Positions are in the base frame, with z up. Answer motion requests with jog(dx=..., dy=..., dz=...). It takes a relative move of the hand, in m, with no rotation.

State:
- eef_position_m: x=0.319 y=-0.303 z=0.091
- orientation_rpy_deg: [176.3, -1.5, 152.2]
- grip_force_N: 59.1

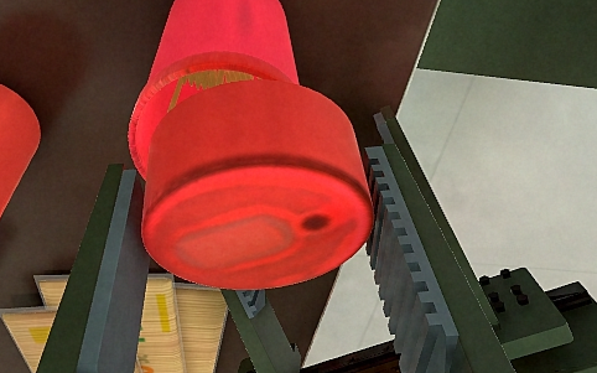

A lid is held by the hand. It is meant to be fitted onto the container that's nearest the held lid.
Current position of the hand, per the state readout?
x=0.319 y=-0.303 z=0.091
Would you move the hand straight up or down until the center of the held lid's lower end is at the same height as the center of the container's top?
jog(dx=0.000, dy=0.000, dz=-0.006)
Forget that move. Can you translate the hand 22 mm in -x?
jog(dx=-0.022, dy=0.000, dz=0.000)
